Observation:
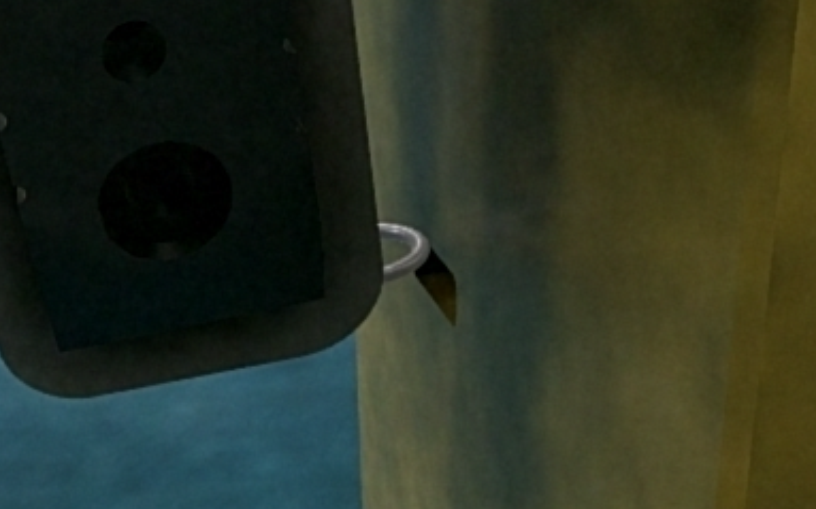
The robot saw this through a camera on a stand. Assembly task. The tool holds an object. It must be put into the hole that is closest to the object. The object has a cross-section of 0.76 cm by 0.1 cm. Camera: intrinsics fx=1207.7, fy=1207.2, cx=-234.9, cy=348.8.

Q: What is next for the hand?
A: Swing the object's back end 5° toward the top of the picture, pivoting on its leading end. Turn it 4° anticlockwise, as seen from its back end. Shift the object 2.3 mm toward the bottom of the picture and 5.8 mm further from the camera. Then push it straight in.
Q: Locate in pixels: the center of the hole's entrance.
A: [433, 275]
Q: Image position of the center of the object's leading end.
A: [427, 241]
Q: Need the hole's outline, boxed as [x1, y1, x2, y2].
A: [412, 230, 456, 325]
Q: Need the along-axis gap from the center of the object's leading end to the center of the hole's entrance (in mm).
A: 1.5 mm
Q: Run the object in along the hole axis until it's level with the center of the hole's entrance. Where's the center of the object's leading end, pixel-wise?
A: [453, 237]
